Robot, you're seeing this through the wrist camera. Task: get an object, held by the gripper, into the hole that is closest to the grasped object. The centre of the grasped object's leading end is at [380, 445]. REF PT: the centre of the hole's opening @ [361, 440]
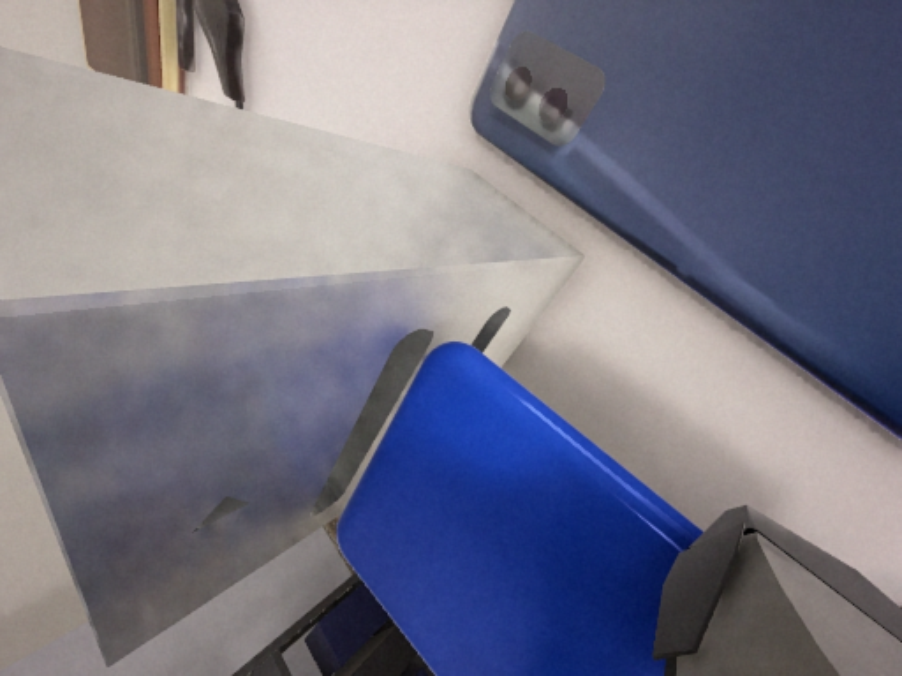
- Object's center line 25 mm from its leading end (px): [450, 520]
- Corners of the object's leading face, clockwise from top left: [428, 342], [444, 338], [346, 516], [329, 528]
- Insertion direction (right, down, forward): [-0.65, -0.67, 0.36]
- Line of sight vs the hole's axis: 72°
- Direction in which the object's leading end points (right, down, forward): [-0.72, -0.59, 0.35]
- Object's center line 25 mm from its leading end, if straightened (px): [442, 529]
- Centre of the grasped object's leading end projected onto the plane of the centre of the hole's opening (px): [370, 433]
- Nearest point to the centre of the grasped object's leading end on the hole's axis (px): [370, 453]

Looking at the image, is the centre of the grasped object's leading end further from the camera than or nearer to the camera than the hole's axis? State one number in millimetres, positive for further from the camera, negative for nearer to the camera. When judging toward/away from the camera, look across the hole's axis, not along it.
-0.3

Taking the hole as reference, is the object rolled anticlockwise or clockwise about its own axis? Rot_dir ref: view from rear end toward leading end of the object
Clockwise

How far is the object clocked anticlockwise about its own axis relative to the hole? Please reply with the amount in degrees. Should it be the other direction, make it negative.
-7

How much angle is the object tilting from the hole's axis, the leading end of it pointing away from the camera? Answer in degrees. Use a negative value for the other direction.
2

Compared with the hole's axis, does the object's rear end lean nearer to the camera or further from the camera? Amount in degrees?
2° nearer
